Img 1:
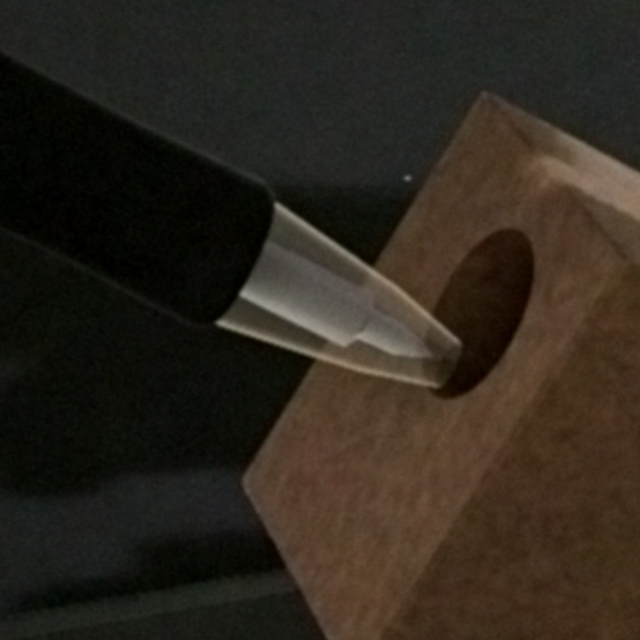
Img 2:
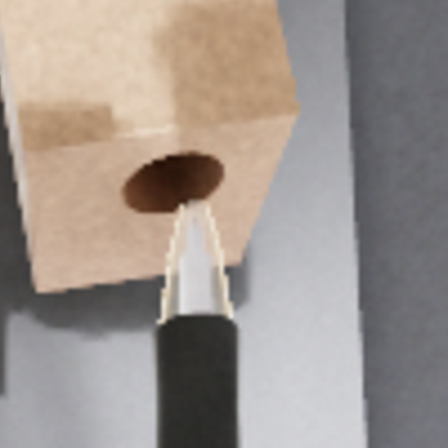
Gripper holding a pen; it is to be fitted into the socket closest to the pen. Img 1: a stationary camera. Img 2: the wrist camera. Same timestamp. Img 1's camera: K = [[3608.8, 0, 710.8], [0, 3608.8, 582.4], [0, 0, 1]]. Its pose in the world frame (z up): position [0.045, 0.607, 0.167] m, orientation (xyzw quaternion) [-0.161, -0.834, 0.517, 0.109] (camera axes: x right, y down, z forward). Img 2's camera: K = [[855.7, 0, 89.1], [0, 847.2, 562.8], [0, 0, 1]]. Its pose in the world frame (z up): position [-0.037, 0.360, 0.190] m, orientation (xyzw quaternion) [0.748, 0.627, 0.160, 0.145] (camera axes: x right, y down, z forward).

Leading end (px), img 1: (448, 364)
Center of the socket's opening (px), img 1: (477, 313)
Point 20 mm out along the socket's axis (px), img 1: (245, 199)
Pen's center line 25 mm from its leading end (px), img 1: (136, 208)
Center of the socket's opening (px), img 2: (173, 185)
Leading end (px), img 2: (194, 207)
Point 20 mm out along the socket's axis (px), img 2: (201, 328)
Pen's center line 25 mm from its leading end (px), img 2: (197, 386)
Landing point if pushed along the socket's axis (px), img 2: (192, 197)
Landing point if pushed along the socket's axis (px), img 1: (464, 372)

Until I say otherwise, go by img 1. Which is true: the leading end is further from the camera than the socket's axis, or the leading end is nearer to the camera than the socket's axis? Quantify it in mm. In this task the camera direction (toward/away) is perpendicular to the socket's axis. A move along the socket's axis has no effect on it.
Nearer, 2.1 mm

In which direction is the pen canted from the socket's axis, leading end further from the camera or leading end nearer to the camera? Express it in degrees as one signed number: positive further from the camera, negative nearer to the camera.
-10

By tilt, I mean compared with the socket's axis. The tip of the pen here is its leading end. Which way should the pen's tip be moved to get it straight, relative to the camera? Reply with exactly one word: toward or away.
away

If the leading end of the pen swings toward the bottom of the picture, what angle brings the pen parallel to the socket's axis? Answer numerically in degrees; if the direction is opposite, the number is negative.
-1

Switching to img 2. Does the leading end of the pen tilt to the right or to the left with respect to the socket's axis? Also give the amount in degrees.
Right, 10°

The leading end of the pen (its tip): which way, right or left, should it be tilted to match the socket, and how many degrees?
Left, 10°
